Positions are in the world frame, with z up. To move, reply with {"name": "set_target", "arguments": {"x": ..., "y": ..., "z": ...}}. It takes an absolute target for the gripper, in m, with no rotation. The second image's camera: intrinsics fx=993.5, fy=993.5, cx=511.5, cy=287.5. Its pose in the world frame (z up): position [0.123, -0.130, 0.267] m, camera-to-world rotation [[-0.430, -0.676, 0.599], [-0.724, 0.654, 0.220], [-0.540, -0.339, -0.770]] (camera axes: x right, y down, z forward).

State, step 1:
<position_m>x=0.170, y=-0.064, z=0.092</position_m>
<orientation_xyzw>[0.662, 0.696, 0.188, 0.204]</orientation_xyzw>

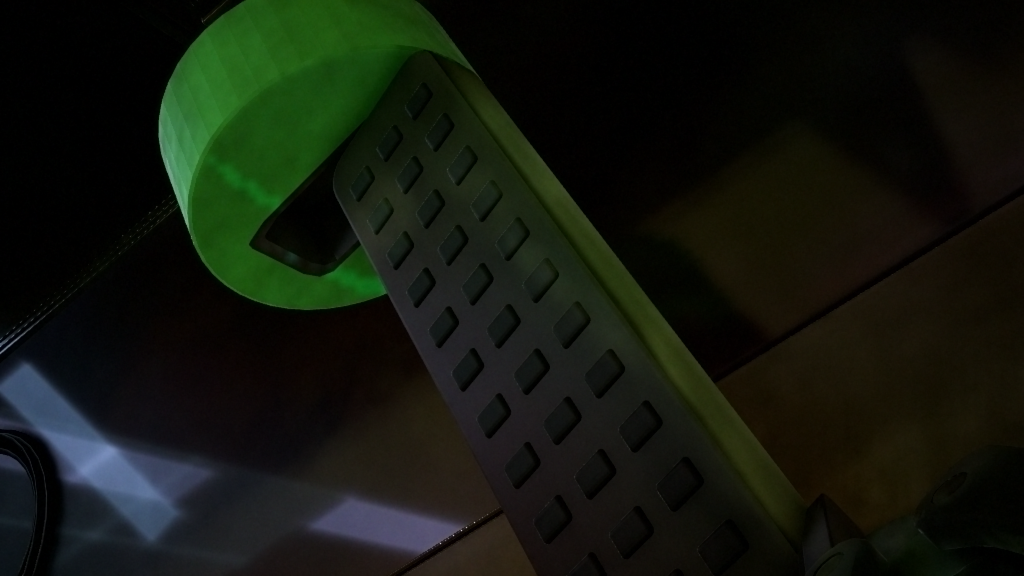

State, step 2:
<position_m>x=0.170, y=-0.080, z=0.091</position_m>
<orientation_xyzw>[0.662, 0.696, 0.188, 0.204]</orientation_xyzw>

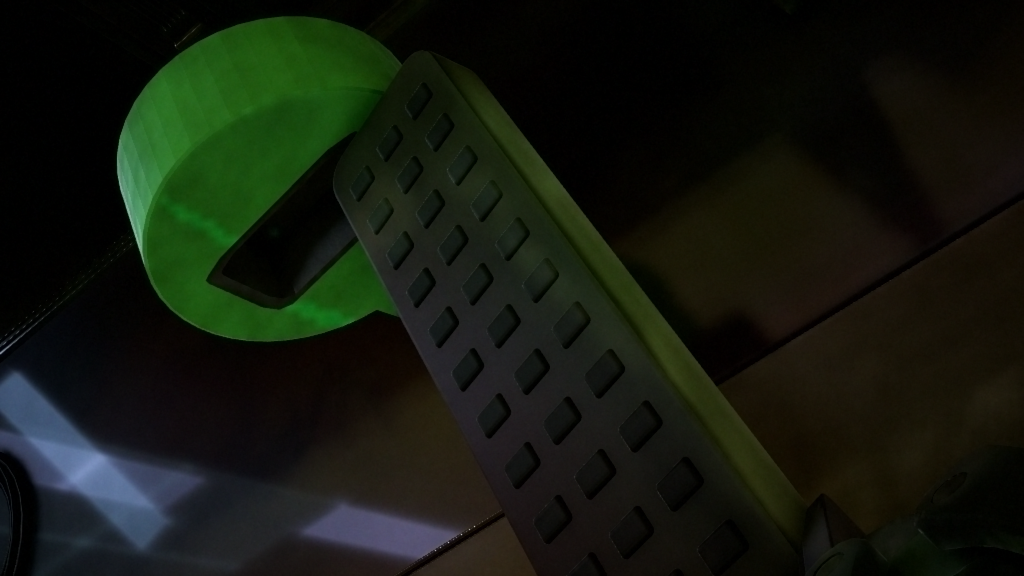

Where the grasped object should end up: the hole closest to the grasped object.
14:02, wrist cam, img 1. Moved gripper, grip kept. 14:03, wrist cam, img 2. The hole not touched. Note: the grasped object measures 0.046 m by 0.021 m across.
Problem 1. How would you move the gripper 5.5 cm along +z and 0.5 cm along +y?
{"name": "set_target", "arguments": {"x": 0.170, "y": -0.075, "z": 0.146}}
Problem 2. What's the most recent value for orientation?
[0.662, 0.696, 0.188, 0.204]
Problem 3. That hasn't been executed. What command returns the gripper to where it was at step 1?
{"name": "set_target", "arguments": {"x": 0.170, "y": -0.064, "z": 0.092}}
